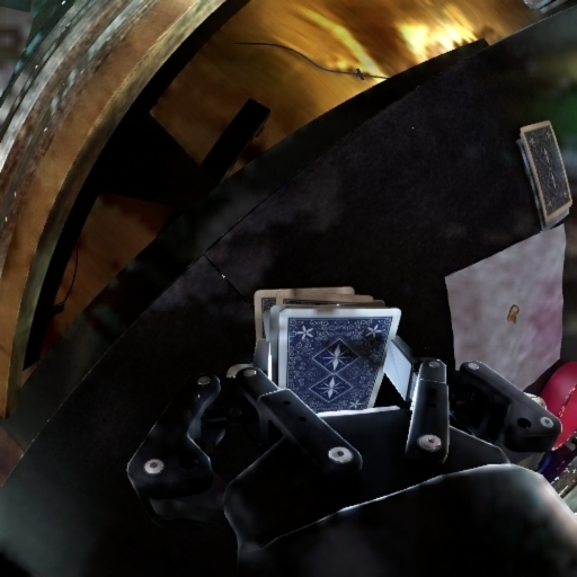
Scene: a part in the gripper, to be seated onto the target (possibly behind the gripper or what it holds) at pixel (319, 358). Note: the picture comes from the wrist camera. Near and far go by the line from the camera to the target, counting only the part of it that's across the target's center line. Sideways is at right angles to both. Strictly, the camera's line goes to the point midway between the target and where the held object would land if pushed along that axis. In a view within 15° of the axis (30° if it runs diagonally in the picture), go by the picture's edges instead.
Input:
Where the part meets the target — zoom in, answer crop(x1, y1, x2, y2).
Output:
crop(180, 190, 430, 440)
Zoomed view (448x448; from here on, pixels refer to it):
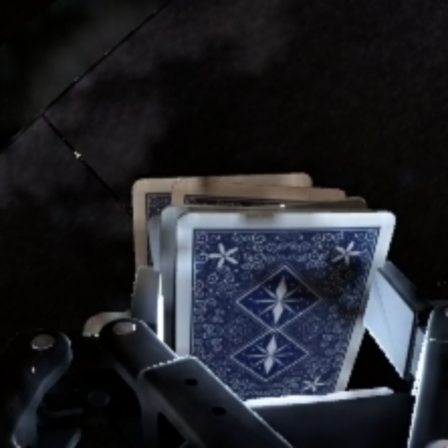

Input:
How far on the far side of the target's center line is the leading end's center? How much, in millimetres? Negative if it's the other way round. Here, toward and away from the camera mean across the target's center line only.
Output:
-4

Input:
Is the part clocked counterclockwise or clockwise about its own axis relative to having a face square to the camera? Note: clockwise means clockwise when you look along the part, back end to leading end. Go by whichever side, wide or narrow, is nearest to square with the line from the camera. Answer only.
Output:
clockwise

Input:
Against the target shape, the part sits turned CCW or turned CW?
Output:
CCW

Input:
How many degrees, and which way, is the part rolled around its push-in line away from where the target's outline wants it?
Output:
6° counterclockwise.

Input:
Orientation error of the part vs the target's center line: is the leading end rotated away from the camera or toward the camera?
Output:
toward

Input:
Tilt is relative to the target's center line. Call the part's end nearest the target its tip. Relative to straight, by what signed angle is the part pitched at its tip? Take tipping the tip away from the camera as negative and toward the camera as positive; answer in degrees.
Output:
+13°

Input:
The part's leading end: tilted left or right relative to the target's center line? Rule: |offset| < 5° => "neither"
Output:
right

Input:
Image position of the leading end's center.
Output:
(259, 319)

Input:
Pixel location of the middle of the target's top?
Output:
(249, 302)

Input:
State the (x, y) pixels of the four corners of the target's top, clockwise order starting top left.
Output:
(172, 179), (348, 189), (310, 397), (156, 401)

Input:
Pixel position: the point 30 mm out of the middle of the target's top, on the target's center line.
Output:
(269, 342)

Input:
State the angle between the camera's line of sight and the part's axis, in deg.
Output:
45°

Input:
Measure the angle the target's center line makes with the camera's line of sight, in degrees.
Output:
29°

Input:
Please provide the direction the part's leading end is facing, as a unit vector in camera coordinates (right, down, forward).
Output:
[-0.02, -0.48, 0.88]

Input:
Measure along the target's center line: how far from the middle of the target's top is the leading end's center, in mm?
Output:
22 mm

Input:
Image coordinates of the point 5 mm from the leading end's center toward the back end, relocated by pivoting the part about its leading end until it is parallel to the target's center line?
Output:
(263, 326)

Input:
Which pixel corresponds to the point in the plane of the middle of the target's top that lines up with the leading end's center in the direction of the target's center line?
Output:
(246, 292)
